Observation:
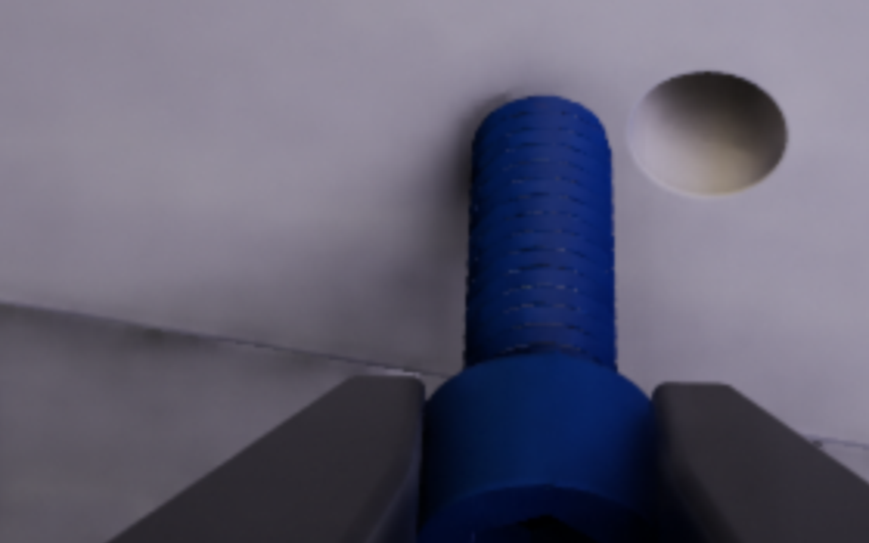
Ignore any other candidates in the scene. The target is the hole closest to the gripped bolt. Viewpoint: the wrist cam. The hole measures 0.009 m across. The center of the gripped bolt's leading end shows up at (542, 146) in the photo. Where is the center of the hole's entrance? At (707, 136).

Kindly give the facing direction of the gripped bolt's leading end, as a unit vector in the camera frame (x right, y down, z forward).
[0.01, -0.65, 0.76]
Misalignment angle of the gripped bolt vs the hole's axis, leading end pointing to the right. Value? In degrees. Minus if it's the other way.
-4
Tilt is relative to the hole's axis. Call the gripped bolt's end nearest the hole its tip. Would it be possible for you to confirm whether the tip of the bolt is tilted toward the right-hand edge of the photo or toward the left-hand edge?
It is tilted toward the left-hand edge.
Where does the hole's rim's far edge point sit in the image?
(701, 196)
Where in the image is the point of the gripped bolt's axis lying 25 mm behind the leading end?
(538, 505)
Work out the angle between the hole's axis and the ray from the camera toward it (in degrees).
38°
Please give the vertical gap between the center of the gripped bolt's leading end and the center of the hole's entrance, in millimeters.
1.9 mm
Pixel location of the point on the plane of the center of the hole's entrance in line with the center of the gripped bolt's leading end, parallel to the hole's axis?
(544, 125)
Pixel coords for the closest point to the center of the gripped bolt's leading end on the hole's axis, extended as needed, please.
(707, 157)
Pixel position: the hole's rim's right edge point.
(785, 142)
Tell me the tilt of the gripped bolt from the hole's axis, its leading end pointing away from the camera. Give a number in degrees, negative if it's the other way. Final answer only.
-7
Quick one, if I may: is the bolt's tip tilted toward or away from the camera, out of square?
Toward
